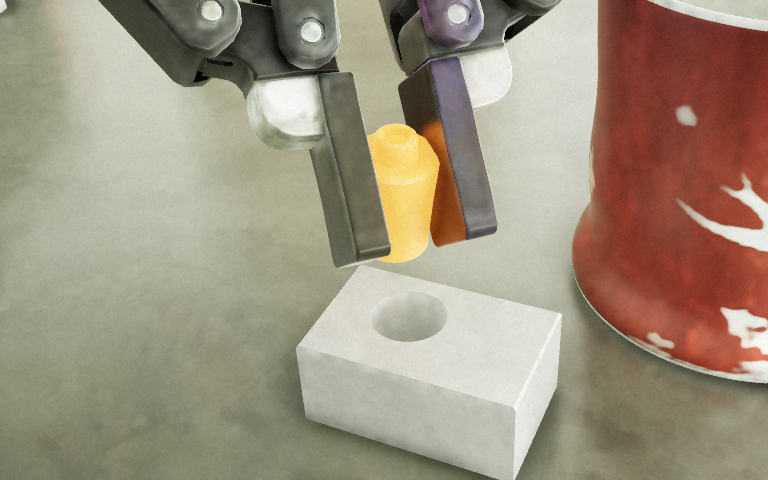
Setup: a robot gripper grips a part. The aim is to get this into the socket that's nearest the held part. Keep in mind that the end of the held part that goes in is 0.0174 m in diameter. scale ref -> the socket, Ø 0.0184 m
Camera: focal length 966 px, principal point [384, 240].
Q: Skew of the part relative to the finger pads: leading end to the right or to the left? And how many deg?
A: Right, 2°
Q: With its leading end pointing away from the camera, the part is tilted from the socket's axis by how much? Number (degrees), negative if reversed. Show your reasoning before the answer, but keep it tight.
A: Leading end at [393, 238]
20 mm back along its center line: [395, 167]
If it were straight, that would be at [388, 161]
The difference has a component of 5.6 px nearer to the camera
At about 2.5 px/mm, that's 5.6 / 2.5 = 2.2 mm
Its back end leans asin(2.2 / 20) = 6° that way, so its leading end points further from the camera
=> 6
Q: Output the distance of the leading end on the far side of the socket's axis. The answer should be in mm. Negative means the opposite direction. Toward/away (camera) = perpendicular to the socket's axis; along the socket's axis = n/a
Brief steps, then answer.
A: Leading end at [393, 238], socket at [408, 315]
Gap along the axis ≈ 23.8 mm
Pushed straight in, it lands at [398, 320]
Its miss has a component of 4.2 px nearer to the camera
Scale that way ≈ 2.75 px/mm
Offset = 4.2 / 2.75 = 1.5 mm
=> -1.5
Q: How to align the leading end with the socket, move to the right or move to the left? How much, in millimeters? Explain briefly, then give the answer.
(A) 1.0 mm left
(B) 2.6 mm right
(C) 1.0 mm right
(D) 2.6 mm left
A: Leading end at [393, 238], socket at [408, 315]
Gap along the axis ≈ 23.8 mm
Pushed straight in, it lands at [398, 320]
Its miss has a component of 11.0 px to the left
Scale that way ≈ 4.23 px/mm
Offset = 11.0 / 4.23 = 2.6 mm
=> B
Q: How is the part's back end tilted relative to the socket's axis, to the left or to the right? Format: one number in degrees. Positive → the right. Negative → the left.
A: 4
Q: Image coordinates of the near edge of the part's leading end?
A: [394, 263]
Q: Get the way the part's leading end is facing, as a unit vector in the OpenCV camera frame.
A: [-0.01, 0.74, 0.67]
